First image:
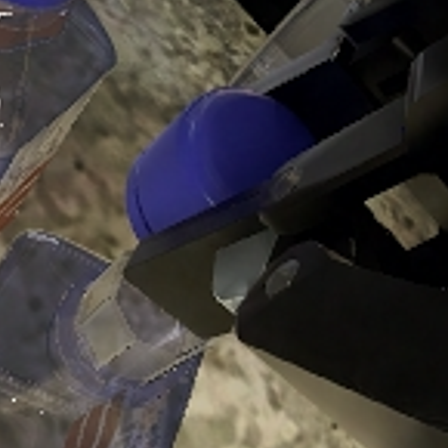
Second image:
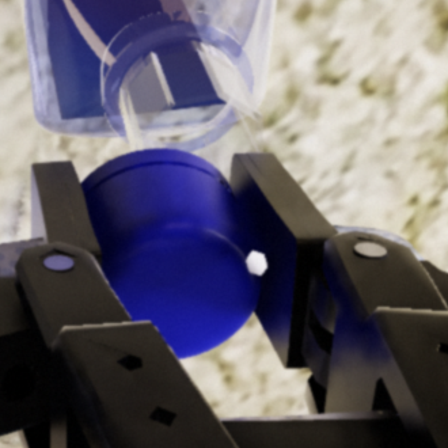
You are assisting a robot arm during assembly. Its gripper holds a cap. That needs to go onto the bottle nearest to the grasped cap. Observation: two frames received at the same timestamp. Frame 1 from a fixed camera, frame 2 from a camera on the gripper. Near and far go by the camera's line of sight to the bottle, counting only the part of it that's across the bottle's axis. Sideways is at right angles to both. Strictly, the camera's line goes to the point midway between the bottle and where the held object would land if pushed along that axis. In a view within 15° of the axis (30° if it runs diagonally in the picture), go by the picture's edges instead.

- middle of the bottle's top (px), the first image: [171, 298]
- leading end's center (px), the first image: [202, 210]
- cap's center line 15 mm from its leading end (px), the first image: [243, 176]
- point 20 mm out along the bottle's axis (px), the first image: [219, 261]
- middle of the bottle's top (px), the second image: [200, 149]
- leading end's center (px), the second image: [149, 220]
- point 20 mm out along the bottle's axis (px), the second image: [225, 213]
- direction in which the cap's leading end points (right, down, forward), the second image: [-0.04, -0.55, 0.83]
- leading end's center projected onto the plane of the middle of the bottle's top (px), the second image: [136, 174]
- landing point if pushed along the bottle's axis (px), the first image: [171, 238]
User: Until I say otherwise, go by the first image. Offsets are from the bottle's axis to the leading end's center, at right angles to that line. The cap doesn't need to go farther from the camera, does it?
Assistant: No, it doesn't.
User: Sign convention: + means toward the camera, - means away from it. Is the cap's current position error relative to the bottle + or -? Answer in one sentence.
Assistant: The error is -.
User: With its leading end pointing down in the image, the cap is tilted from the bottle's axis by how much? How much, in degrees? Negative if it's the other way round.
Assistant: -2
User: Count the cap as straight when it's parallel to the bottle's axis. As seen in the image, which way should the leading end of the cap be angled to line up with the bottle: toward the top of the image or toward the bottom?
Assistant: bottom
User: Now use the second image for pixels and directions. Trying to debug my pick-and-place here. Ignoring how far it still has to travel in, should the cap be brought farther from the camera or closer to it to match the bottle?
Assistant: Closer
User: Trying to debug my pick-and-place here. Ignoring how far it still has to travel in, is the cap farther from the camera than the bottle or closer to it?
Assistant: Farther
